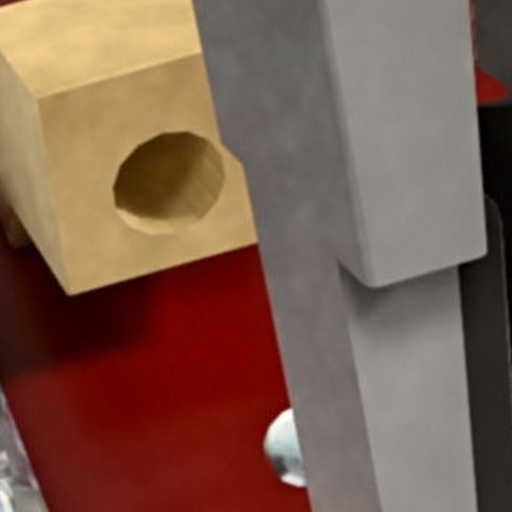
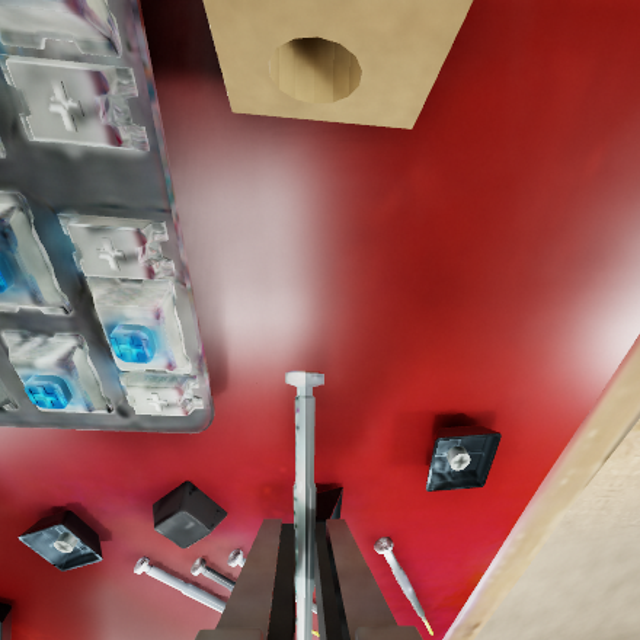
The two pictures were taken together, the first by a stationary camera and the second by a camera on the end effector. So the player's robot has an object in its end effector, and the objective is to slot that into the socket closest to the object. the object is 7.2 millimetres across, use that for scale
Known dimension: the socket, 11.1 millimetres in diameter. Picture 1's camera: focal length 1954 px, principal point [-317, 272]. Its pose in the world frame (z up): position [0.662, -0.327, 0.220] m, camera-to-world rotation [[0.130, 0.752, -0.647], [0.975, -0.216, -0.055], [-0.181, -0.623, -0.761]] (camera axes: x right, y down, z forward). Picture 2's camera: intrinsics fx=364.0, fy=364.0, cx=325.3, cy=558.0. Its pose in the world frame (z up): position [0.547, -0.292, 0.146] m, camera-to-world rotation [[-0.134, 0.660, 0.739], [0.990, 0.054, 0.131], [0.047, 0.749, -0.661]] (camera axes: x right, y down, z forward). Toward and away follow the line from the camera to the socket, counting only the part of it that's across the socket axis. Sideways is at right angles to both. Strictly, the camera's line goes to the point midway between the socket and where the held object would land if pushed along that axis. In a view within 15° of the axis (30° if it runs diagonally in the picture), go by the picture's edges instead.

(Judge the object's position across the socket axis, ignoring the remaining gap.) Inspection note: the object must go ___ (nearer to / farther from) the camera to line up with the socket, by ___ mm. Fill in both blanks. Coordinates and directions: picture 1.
Nearer to, 7.7 mm

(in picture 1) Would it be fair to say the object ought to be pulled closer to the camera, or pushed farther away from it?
pulled
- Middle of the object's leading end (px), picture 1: [302, 437]
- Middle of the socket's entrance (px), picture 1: [169, 183]
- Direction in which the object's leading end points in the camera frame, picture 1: [-0.11, -0.43, 0.90]
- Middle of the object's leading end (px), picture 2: [305, 371]
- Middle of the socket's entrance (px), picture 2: [315, 74]
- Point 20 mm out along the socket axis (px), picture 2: [312, 281]
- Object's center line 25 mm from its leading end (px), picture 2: [302, 504]
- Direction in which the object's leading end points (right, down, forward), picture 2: [0.04, -0.90, -0.42]
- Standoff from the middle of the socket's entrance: 31.7 mm
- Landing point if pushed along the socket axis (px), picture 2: [307, 118]
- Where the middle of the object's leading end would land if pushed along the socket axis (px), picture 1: [172, 263]
